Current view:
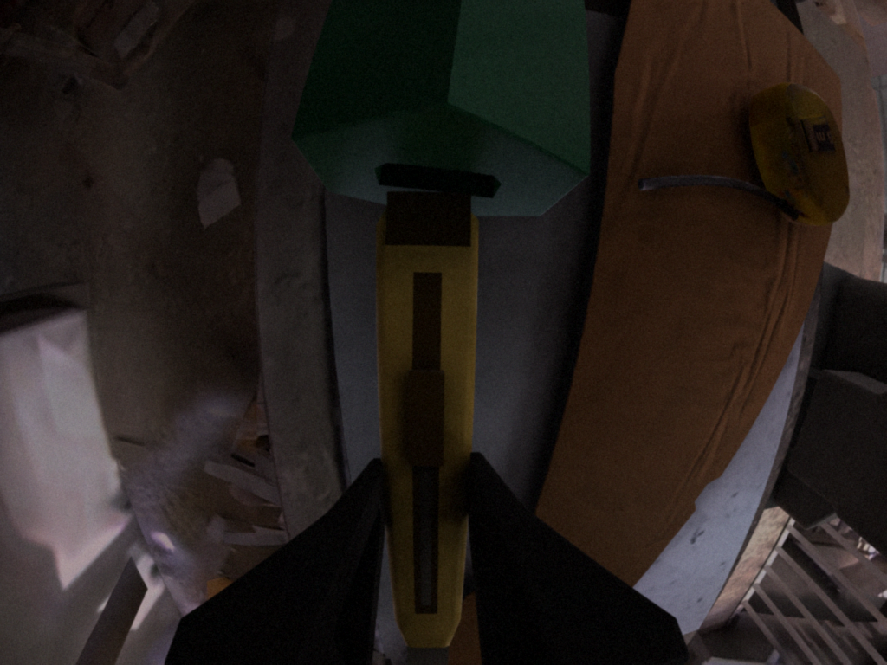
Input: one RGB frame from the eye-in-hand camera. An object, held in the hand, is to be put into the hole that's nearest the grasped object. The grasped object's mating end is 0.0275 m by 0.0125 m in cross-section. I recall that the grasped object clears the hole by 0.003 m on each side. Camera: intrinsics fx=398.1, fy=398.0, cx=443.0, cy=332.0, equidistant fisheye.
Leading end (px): x=428, y=198
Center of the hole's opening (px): x=437, y=180
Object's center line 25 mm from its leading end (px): x=427, y=287
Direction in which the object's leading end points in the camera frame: [0.01, -1.00, -0.04]
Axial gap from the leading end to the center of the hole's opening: 4.1 mm
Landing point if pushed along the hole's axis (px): x=430, y=185
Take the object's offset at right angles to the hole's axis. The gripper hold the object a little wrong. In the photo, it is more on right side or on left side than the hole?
Left side
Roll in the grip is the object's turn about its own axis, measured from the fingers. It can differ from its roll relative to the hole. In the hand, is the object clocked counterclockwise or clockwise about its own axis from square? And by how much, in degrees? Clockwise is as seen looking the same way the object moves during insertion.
1° clockwise
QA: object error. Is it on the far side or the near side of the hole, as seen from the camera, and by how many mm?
Far side, 4.4 mm
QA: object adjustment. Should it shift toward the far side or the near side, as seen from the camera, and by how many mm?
Near side, 4.4 mm
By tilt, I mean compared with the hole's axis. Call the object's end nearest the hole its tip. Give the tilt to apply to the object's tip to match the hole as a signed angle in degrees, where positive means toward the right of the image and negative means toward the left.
+6°
